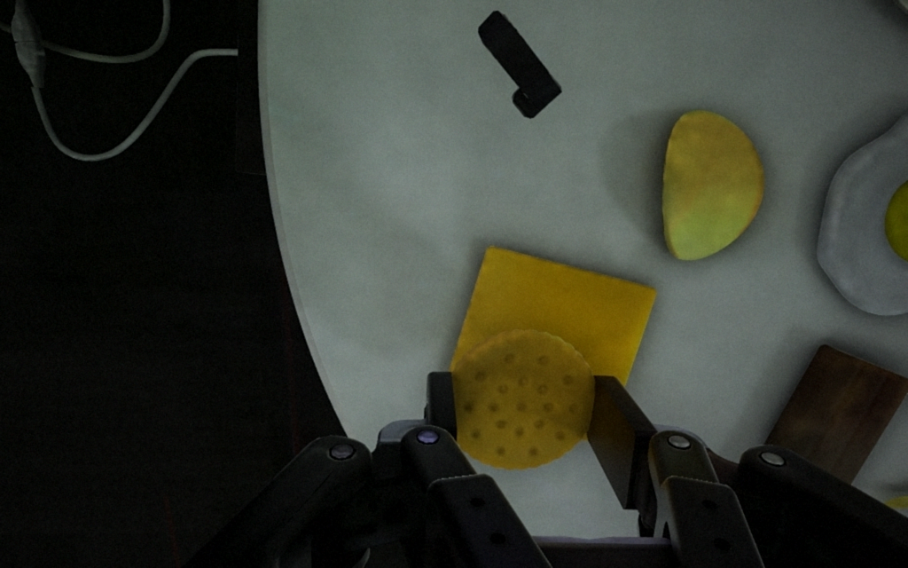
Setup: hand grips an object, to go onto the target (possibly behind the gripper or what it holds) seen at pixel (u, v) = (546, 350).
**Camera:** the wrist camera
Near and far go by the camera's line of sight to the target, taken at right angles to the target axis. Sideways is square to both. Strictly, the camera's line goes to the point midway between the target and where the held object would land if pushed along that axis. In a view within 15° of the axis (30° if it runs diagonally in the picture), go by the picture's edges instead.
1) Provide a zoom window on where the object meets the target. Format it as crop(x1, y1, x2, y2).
crop(300, 70, 790, 560)
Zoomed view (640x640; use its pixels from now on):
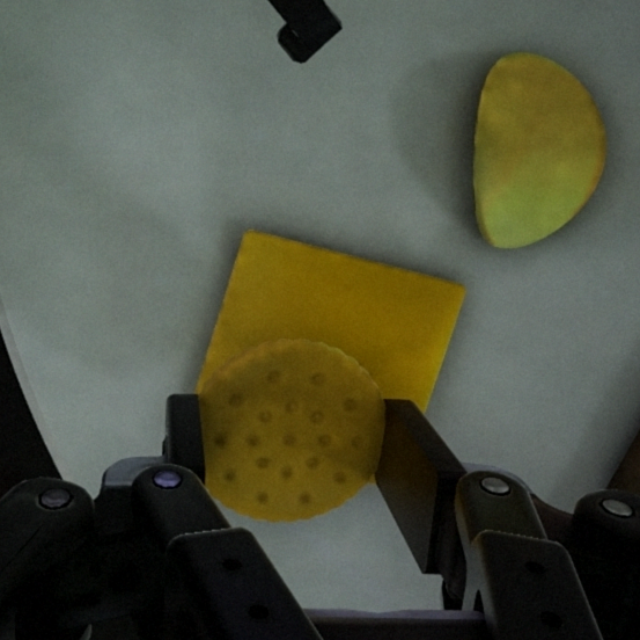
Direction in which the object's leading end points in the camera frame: [-0.04, -0.35, 0.94]
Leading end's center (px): [285, 429]
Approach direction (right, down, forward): [-0.01, -0.22, 0.98]
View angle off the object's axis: 33 deg
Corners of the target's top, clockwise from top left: [239, 226], [471, 286], [397, 494], [180, 443]
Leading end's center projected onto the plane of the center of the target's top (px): [271, 382]
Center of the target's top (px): [322, 366]
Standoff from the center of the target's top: 31.1 mm
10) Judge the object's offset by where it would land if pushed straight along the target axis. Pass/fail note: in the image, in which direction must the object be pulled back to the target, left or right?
Right
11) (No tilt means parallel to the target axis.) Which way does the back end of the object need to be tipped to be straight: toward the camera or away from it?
The back end needs to be tipped toward the camera.
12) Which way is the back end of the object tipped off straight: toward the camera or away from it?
The back end is tipped away from the camera.
